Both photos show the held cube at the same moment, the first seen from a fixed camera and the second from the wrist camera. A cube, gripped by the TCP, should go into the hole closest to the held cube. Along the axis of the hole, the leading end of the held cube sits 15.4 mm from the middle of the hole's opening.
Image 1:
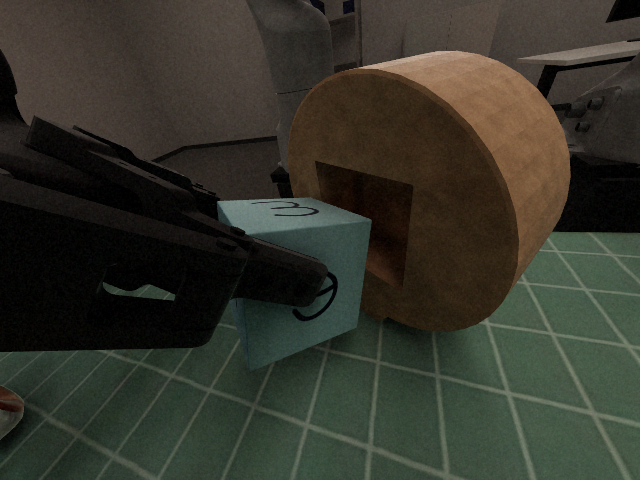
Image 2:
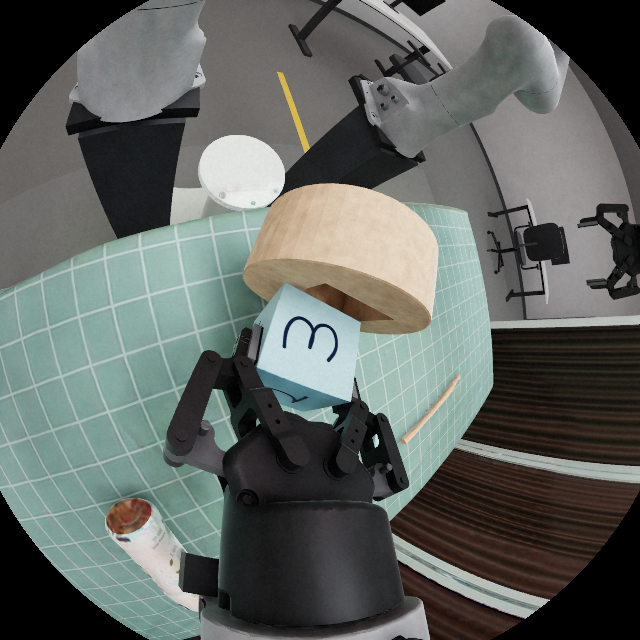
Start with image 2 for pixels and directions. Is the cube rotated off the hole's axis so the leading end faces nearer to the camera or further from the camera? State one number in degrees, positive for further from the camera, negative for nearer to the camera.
21
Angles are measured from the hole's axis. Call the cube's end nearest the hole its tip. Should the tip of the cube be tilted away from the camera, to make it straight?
No
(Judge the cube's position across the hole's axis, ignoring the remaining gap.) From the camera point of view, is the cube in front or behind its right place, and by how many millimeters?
Behind, 13.3 mm
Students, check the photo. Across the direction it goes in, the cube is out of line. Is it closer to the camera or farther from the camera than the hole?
Farther
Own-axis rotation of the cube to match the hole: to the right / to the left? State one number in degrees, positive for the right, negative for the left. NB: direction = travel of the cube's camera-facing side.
8
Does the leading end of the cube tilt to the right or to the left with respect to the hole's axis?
Left
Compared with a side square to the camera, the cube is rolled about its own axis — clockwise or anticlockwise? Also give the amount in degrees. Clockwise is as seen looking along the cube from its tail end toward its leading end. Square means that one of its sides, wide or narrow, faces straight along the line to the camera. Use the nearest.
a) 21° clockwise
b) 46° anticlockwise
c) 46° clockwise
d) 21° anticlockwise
a
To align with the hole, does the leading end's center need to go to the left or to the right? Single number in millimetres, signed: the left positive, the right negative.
-21.5
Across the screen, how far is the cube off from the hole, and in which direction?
21.5 mm to the left
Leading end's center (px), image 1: [331, 255]
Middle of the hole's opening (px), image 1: [357, 225]
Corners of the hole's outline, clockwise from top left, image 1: [314, 160], [413, 185], [402, 292], [329, 245]
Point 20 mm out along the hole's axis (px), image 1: [333, 240]
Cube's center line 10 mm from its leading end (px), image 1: [319, 258]
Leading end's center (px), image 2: [303, 321]
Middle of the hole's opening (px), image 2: [334, 307]
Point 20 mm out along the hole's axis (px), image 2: [328, 330]
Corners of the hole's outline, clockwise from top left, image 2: [279, 296], [325, 283], [394, 319], [339, 322]
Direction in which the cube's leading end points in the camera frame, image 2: [0.18, -0.82, 0.55]
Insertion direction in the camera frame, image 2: [0.26, -0.94, 0.21]
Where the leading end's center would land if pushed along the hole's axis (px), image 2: [308, 304]
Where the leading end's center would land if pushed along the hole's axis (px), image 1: [347, 245]
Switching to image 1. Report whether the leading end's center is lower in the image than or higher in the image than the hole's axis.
Lower
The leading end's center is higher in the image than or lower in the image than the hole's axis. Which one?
Lower
